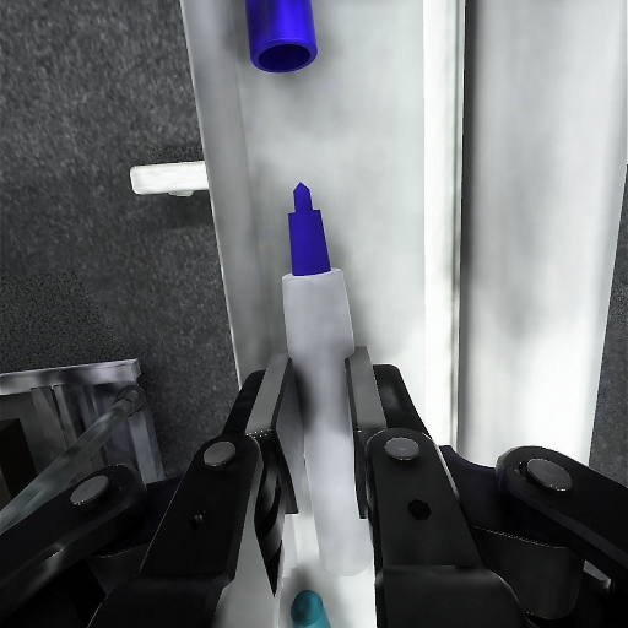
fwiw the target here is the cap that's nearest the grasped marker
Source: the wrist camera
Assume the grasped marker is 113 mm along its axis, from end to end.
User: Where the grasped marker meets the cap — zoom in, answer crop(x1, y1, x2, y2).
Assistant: crop(90, 0, 480, 390)
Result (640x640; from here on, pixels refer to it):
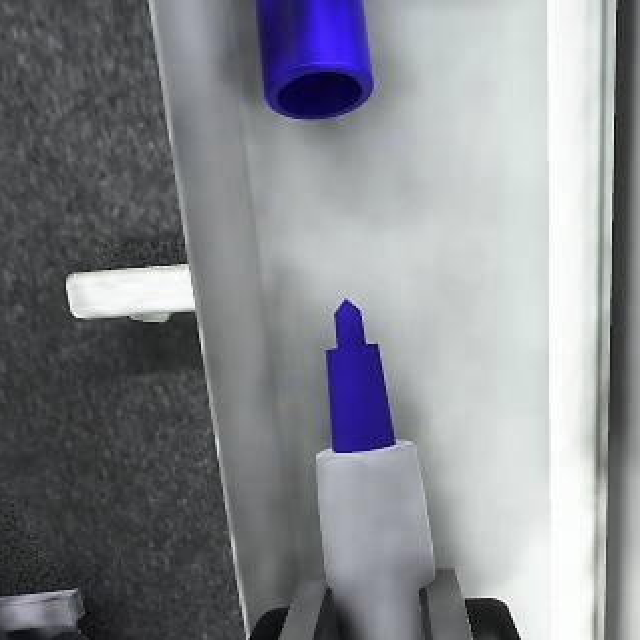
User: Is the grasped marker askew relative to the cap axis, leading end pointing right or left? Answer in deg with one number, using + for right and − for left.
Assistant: -1
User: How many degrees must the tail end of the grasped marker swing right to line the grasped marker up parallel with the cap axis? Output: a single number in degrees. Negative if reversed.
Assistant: -1
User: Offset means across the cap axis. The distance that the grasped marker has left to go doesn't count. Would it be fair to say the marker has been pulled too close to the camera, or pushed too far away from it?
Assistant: pulled
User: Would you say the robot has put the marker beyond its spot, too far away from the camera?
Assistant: No
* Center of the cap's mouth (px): [319, 95]
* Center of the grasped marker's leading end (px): [345, 297]
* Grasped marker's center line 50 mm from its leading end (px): [385, 612]
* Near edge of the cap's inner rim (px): [316, 72]
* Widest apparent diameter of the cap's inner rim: 86 px
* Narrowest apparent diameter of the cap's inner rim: 42 px
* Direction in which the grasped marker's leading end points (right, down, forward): [-0.12, -0.96, -0.24]
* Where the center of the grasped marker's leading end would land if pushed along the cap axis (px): [321, 88]
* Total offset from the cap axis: 2 mm
